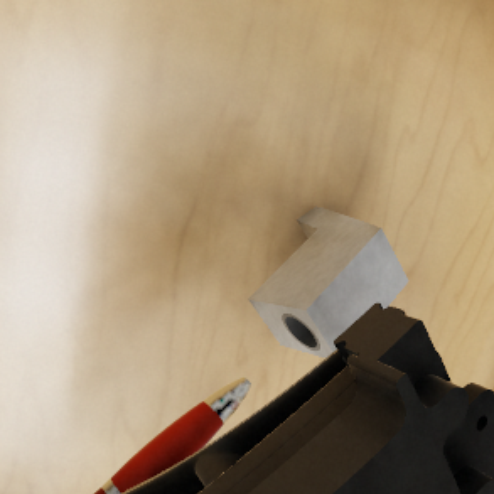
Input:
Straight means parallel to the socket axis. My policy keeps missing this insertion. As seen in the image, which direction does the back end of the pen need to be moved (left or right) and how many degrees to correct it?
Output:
Right, 3.6 degrees
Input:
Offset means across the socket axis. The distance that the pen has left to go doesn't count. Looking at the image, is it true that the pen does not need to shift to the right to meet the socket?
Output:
No
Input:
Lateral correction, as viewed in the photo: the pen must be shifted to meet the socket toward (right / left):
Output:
Right
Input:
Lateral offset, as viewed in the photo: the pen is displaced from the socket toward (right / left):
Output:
Left
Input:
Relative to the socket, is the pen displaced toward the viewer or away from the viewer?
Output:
Away from the viewer
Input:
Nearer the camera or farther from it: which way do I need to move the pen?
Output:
Nearer the camera.
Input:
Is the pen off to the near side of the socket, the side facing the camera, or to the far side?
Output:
far
